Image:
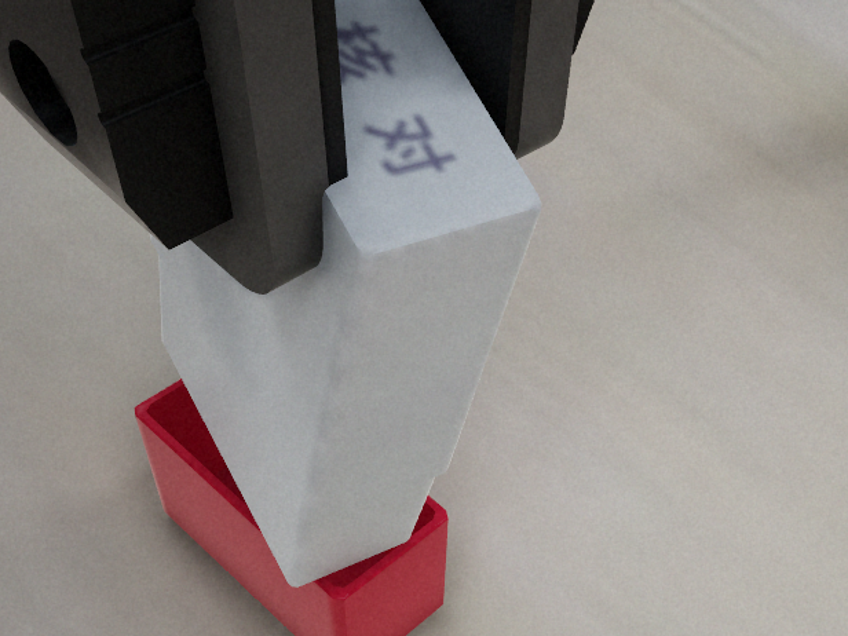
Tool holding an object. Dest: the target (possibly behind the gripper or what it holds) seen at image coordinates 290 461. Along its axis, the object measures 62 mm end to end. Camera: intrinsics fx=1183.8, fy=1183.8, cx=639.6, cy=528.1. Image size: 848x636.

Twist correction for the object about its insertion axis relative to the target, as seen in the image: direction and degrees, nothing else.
counterclockwise 14.8°
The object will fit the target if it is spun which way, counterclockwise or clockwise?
counterclockwise
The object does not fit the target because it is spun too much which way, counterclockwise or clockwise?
clockwise
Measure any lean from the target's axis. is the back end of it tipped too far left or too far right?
right
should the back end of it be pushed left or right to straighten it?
left
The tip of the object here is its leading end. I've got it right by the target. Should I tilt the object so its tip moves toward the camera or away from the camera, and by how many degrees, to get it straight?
Tip toward the camera, 11.1°
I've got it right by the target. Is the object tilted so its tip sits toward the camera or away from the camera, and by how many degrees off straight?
Tip away from the camera, 11.1°
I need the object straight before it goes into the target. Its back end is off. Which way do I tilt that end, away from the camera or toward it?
Away from the camera.
